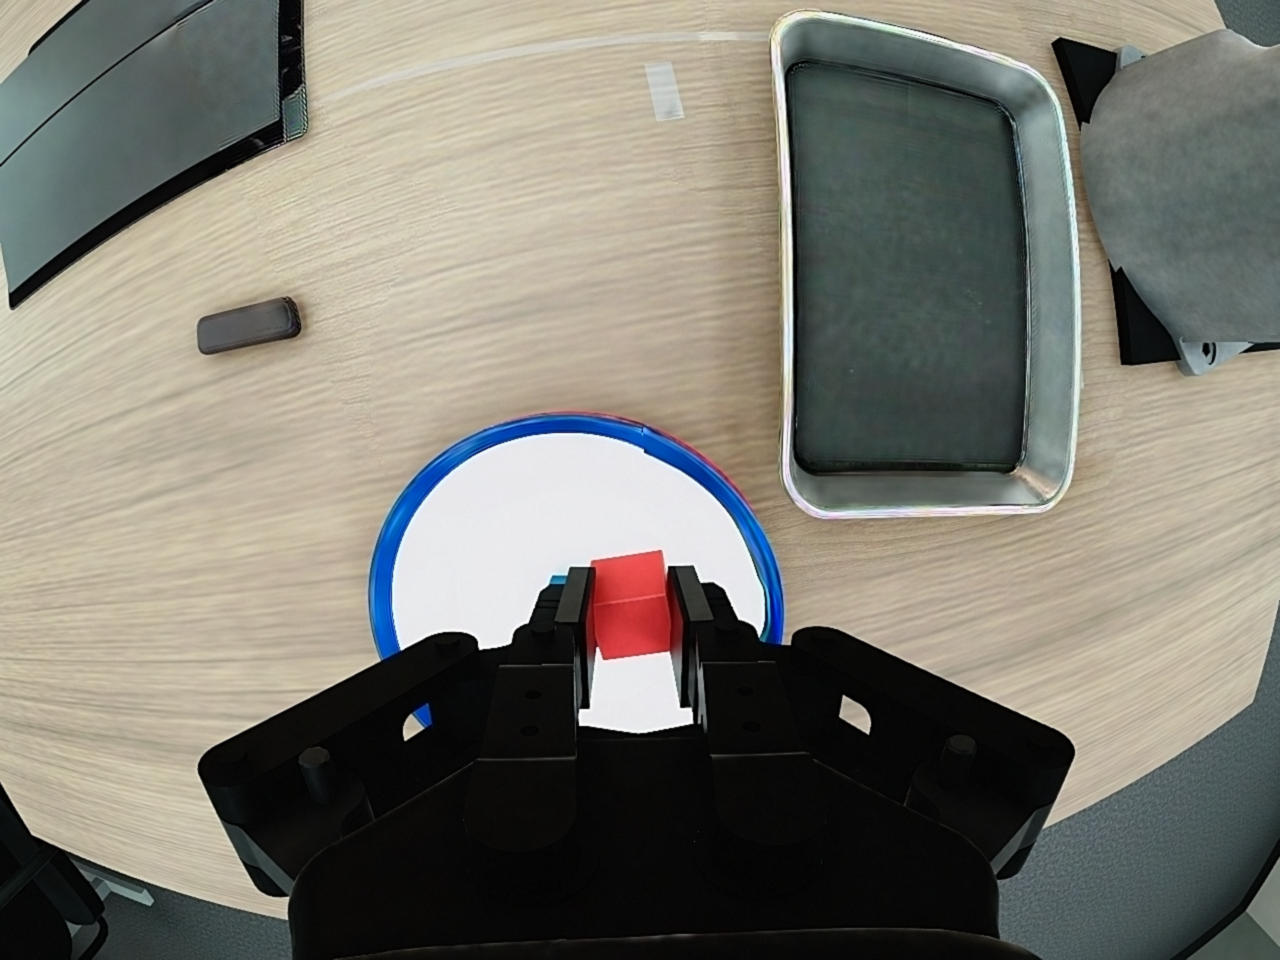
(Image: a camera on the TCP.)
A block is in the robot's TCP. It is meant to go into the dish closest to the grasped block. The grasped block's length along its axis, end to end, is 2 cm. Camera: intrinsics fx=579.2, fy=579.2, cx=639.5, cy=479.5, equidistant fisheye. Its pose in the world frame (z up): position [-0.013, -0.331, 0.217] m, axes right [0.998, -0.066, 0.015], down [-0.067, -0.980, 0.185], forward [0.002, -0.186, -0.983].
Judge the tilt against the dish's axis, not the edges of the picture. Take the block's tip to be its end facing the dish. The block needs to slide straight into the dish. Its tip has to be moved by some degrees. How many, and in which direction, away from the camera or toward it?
16 degrees, away from the camera.
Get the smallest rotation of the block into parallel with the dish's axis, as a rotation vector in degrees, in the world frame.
[-16, 1, 0]
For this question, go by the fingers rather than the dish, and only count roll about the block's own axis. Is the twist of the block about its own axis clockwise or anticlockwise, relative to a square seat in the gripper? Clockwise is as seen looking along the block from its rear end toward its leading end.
Anticlockwise
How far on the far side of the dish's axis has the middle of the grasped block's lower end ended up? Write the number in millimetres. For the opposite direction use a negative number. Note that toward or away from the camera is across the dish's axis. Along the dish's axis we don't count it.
-28
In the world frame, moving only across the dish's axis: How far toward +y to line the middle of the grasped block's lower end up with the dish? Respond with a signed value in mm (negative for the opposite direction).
-24
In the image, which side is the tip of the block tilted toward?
Left
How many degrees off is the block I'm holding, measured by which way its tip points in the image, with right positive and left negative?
-2°
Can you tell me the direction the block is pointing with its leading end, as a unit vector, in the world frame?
[0.02, 0.28, -0.96]
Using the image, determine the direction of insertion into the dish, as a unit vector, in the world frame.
[0.00, 0.00, -1.00]
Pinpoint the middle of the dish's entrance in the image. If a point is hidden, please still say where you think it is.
(570, 633)
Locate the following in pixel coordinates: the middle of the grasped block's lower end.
(632, 582)
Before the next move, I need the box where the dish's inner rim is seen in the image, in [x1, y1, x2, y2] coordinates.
[374, 421, 777, 791]
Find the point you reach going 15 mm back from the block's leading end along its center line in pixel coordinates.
(632, 616)
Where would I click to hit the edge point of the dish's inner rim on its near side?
(595, 423)
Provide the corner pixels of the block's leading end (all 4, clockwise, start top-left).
(590, 559), (662, 548), (672, 603), (605, 613)
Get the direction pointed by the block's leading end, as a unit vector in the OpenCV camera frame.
[-0.02, -0.45, 0.89]
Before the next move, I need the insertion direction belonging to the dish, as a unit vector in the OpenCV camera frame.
[-0.01, -0.19, 0.98]
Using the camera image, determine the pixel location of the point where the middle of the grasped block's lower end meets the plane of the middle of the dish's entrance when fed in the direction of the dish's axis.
(632, 562)
